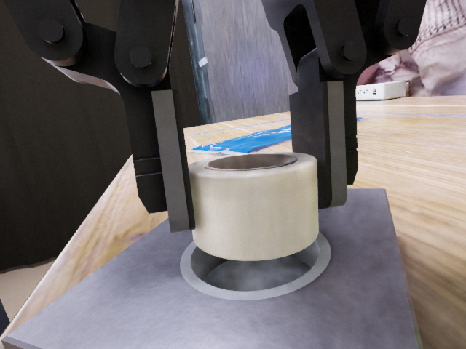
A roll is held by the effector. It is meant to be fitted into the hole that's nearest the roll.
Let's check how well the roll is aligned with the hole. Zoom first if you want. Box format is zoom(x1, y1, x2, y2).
zoom(140, 50, 390, 300)
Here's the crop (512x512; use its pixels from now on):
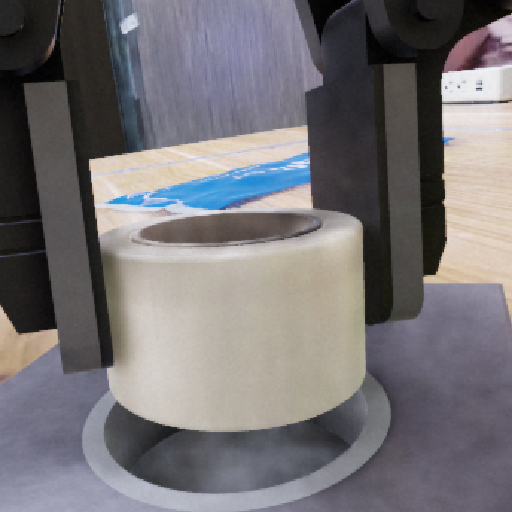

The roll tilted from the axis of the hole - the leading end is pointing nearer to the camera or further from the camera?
nearer

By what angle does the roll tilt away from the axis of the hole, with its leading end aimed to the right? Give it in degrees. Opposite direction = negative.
-3

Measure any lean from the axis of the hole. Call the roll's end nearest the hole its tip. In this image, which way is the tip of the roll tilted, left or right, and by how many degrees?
Left, 3 degrees

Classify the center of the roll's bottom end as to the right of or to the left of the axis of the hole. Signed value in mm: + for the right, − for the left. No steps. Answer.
1

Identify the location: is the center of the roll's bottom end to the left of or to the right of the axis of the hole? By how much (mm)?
right, 1 mm

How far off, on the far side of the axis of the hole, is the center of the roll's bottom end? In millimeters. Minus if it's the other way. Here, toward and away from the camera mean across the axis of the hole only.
1
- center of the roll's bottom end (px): (234, 369)
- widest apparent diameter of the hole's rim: 264 px
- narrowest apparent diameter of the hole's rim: 140 px
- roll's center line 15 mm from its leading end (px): (228, 278)
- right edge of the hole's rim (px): (362, 391)
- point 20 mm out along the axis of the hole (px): (216, 288)
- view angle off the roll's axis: 67 deg
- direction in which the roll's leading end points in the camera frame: [0.08, 0.98, 0.20]

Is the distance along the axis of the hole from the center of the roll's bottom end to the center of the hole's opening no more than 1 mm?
no
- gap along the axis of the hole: 6 mm
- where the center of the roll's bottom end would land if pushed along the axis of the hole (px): (239, 401)
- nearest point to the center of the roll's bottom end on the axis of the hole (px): (227, 375)
